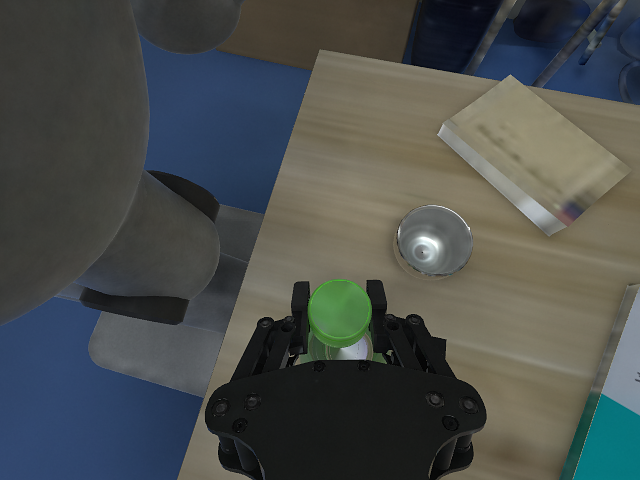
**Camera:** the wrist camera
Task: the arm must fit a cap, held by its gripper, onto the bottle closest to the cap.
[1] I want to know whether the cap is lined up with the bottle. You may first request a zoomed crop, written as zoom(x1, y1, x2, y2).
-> zoom(240, 230, 420, 410)
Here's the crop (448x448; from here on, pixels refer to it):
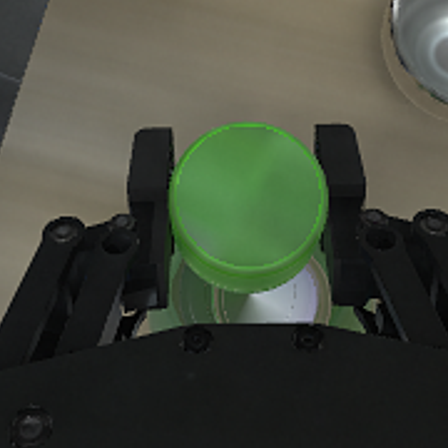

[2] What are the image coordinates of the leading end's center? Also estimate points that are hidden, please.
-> (246, 216)

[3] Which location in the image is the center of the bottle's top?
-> (273, 299)

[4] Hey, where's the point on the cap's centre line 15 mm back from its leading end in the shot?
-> (246, 196)

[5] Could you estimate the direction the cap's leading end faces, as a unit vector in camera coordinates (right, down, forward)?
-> [0.05, 0.45, 0.89]

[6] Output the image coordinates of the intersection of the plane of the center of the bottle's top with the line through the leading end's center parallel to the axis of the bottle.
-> (244, 223)

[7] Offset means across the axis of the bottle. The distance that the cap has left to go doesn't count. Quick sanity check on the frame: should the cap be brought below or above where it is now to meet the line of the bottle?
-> Below

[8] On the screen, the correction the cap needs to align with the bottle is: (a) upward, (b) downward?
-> (b) downward

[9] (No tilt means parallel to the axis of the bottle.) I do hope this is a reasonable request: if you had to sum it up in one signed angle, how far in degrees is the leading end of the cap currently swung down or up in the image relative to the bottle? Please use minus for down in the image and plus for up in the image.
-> -9°

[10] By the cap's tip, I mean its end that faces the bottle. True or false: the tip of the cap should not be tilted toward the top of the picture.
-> False

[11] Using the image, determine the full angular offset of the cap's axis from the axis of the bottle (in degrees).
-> 9 degrees
